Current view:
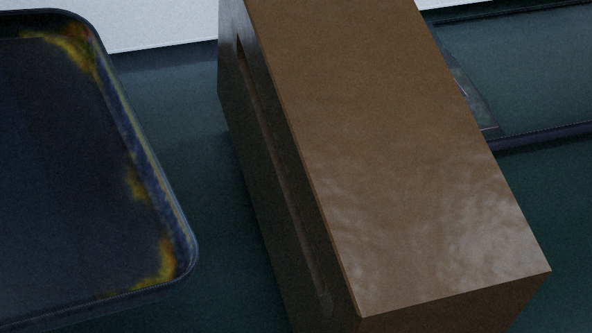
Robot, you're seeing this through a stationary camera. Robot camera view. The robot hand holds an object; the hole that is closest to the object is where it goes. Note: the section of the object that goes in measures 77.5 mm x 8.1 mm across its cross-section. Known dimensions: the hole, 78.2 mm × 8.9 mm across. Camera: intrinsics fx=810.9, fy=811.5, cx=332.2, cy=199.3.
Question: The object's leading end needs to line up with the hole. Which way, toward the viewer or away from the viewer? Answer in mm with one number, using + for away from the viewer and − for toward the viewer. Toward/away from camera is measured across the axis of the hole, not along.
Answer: 15.1
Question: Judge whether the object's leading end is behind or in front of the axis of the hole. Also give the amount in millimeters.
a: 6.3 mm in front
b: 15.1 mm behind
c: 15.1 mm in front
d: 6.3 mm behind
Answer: c
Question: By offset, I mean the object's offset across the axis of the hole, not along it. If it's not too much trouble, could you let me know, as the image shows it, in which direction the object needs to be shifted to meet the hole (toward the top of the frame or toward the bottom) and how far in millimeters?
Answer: Toward the bottom of the frame, 10.0 mm
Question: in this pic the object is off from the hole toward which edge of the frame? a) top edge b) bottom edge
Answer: a
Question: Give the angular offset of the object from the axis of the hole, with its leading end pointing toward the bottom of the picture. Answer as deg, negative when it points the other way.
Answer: 0
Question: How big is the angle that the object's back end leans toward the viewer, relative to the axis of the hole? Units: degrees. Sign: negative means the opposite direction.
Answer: 17
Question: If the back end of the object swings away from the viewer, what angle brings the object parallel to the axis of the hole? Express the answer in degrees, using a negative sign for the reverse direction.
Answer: 17
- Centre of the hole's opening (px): (275, 156)
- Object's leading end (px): (141, 137)
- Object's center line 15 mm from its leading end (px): (73, 147)
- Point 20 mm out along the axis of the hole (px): (196, 171)
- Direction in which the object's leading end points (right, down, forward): [0.82, -0.19, 0.54]
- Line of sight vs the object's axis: 69 degrees
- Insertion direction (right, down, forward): [0.94, -0.19, 0.27]
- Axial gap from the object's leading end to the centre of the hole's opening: 32.4 mm
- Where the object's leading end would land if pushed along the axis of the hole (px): (282, 113)
